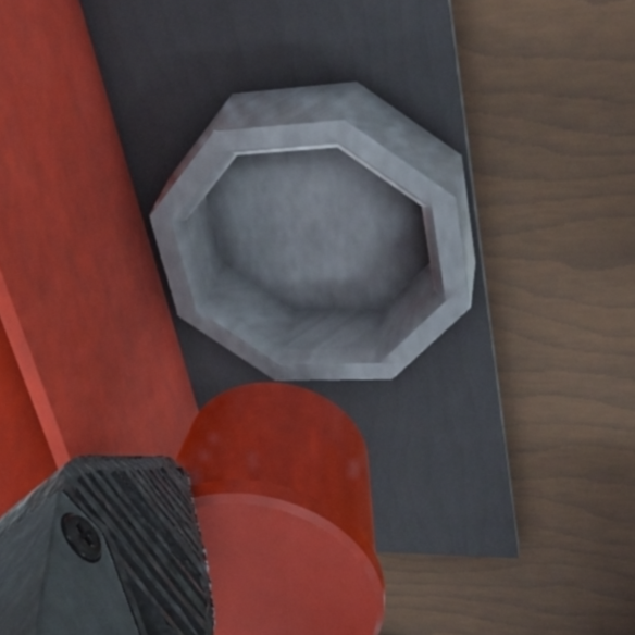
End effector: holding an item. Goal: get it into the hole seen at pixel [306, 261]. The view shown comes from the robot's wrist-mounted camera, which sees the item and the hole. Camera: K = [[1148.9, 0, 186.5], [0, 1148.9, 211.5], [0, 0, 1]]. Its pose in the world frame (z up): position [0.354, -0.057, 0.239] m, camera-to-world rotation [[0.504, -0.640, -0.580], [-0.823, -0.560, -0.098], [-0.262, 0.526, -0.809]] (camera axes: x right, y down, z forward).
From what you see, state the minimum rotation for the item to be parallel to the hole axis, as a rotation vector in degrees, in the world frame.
[-1, -7, 0]
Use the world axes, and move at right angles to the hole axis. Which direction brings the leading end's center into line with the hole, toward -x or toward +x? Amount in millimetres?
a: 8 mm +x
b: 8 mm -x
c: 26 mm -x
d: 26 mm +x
d
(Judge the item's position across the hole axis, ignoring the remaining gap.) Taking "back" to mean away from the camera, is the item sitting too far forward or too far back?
too far back
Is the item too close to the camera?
No.
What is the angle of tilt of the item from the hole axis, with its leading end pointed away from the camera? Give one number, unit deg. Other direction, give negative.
+5.7
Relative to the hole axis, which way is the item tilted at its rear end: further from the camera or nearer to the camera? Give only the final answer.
Nearer
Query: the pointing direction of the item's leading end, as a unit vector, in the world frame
[-0.12, 0.02, -0.99]
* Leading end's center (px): [276, 455]
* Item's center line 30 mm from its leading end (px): [253, 580]
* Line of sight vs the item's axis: 40.1°
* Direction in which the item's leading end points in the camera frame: [0.19, -0.46, 0.87]
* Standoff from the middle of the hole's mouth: 18 mm
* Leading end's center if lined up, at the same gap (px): [287, 324]
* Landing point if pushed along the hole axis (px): [295, 389]
